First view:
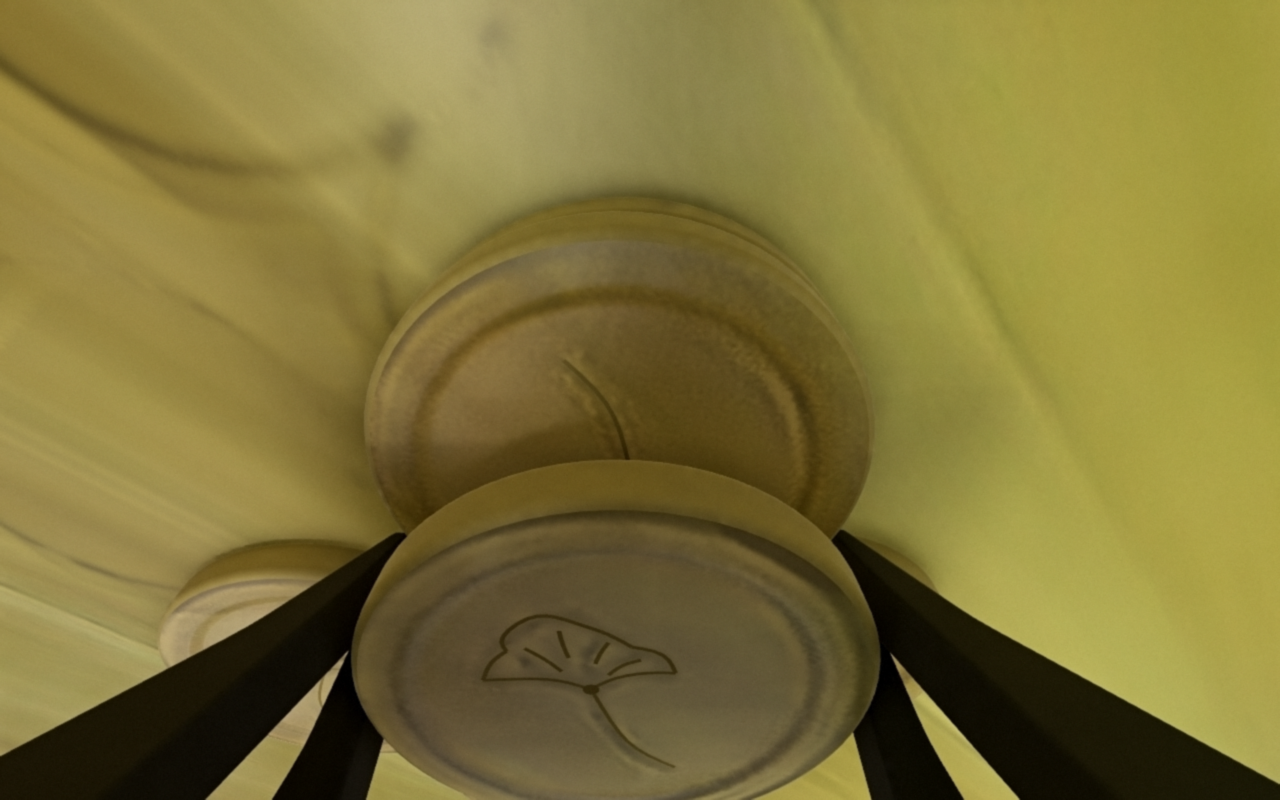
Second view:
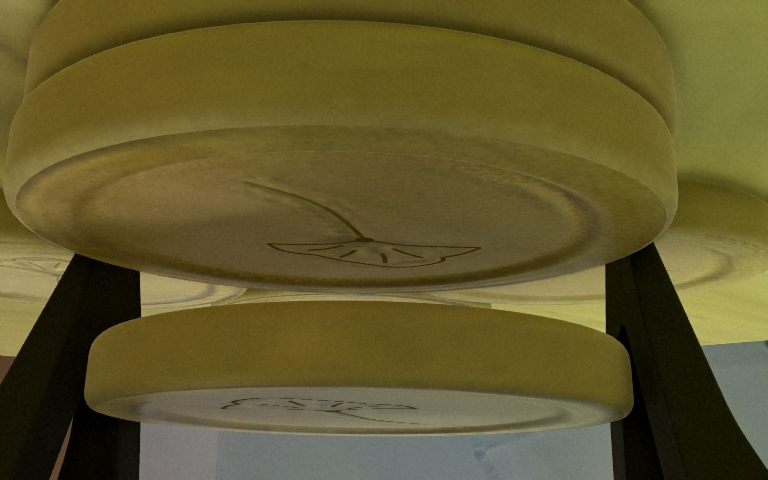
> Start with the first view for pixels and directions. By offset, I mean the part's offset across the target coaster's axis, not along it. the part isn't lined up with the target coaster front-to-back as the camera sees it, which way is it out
back, away from the camera
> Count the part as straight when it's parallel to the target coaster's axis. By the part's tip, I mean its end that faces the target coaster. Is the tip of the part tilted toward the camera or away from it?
away
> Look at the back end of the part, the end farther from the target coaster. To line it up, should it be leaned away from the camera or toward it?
Away
